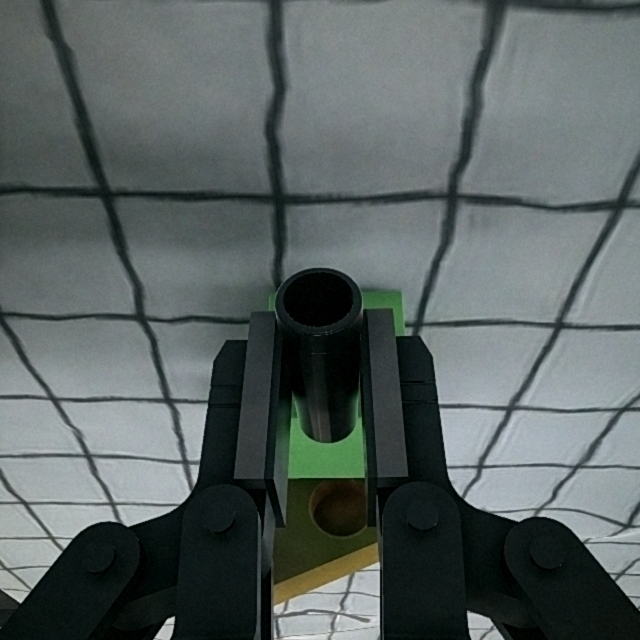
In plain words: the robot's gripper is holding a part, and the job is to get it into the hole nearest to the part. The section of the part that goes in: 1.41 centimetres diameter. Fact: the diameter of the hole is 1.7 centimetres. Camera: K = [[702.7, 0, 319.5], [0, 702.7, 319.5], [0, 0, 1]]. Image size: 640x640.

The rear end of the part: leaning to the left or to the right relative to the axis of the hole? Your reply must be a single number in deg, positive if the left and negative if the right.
0
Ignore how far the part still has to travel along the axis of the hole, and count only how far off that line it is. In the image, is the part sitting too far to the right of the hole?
No
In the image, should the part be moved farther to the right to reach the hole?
Yes
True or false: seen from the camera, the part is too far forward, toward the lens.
False
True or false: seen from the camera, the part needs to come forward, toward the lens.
True
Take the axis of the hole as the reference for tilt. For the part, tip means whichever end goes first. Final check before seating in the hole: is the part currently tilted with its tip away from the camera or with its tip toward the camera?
It is tilted with its tip 2° toward the camera.
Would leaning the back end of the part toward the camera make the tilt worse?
No
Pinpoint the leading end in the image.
(328, 418)
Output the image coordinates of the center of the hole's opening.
(341, 506)
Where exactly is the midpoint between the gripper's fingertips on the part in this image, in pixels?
(324, 363)
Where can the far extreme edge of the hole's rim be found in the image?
(339, 477)
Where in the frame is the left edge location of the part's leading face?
(298, 419)
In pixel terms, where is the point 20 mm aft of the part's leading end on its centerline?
(323, 370)
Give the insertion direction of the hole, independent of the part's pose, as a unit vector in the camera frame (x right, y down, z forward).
[0.04, 0.58, 0.81]
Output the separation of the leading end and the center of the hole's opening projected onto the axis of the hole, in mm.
45
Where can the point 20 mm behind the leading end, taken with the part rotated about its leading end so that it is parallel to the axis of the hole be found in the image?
(324, 373)
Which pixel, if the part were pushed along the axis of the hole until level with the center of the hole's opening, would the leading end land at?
(333, 492)
